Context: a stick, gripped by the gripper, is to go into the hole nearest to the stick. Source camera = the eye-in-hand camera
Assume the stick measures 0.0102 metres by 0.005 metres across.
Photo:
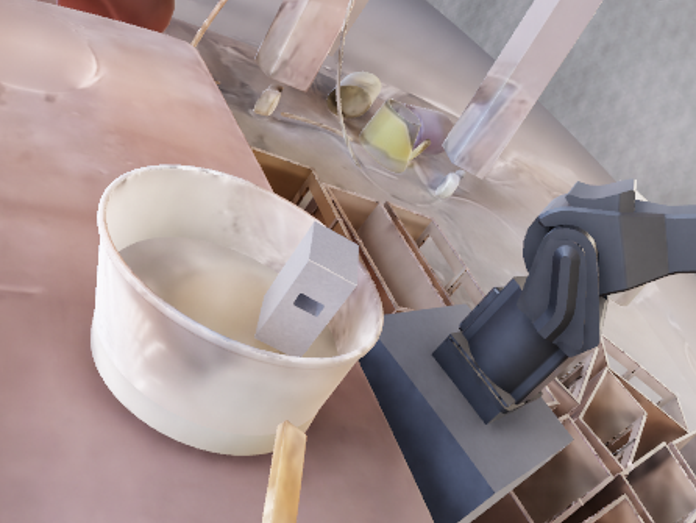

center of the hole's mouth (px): (308, 305)
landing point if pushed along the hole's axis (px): (309, 305)
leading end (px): (292, 430)
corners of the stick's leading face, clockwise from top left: (276, 425), (286, 418), (307, 434), (297, 441)
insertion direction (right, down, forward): [0.12, -0.68, 0.72]
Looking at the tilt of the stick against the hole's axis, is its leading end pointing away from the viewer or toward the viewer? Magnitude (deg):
1 degree away
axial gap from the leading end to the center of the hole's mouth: 74.9 mm
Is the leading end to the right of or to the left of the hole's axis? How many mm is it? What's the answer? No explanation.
0.4 mm right
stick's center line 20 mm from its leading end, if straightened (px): (286, 474)
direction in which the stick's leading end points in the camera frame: [0.12, -0.67, 0.73]
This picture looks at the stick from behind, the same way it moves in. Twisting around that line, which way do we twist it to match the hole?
Counterclockwise.
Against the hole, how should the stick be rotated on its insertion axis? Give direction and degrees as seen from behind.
Anticlockwise 14°
